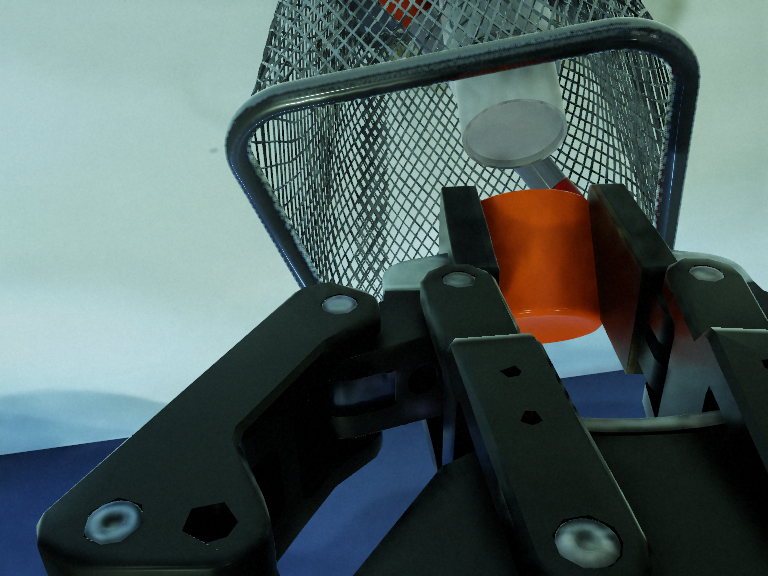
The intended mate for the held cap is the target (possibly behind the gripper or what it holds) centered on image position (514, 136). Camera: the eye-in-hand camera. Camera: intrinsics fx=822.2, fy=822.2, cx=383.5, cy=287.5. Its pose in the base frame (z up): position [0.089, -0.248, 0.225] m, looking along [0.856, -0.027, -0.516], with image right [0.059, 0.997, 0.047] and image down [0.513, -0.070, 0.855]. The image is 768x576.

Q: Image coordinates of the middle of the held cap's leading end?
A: (525, 214)
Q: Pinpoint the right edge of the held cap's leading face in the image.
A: (591, 207)
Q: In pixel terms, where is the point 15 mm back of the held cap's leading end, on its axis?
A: (531, 282)
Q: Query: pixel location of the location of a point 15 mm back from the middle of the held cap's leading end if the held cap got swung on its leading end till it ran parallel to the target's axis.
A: (535, 275)
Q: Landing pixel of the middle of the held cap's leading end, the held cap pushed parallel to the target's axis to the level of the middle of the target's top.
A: (512, 135)
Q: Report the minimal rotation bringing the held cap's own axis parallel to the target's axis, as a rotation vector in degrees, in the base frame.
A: [-2, -14, 0]
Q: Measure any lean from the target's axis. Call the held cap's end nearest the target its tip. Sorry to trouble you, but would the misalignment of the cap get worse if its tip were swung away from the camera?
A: No
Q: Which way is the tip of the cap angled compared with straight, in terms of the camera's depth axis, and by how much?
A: Toward the camera, 13°
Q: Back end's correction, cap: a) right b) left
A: a
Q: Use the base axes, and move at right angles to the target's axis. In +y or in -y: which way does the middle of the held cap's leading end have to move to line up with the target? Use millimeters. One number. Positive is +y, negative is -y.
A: 0.5
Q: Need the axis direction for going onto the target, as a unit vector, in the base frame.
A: [0.00, 0.00, -1.00]
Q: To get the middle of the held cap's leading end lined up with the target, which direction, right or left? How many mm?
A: 0.5 mm right
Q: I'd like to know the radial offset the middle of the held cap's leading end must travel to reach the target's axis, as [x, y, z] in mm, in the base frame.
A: [0.2, 0.5, 0.0]
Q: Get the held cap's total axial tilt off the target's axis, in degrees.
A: 14
